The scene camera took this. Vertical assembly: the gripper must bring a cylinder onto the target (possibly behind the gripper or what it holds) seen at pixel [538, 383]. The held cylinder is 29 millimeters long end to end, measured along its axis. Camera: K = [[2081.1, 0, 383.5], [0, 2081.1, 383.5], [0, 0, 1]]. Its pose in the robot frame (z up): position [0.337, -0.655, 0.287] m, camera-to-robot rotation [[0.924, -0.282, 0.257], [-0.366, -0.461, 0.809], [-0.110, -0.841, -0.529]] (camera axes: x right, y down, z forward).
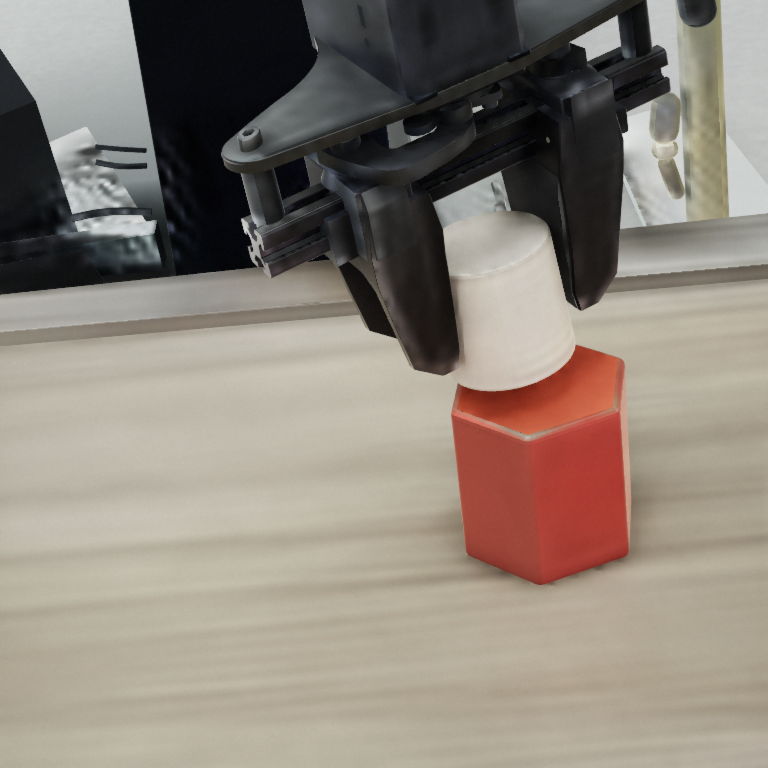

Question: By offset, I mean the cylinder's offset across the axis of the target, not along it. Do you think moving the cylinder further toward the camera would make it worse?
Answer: No
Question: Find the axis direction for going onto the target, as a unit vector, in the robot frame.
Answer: [0.00, 0.00, -1.00]
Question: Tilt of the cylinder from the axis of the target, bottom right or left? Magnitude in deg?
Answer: 8° right
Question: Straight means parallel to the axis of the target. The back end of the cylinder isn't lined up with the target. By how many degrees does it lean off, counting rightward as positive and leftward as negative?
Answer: -8°
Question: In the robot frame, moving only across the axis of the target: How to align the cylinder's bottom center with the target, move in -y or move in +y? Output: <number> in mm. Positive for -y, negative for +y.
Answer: 4.9
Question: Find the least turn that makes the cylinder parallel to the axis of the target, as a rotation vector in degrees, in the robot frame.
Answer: [5, 6, 0]
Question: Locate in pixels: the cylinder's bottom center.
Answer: (512, 357)
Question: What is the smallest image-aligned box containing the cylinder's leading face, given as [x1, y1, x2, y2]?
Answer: [449, 323, 576, 393]
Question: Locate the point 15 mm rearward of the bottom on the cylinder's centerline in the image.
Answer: (497, 299)
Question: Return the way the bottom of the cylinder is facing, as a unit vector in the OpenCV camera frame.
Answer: [0.24, 0.84, 0.49]
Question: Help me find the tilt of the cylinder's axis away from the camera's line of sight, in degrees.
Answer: 60
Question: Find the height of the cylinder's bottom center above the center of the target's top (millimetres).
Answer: 5.4
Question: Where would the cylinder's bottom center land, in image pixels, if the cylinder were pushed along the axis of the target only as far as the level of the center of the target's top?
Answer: (514, 378)
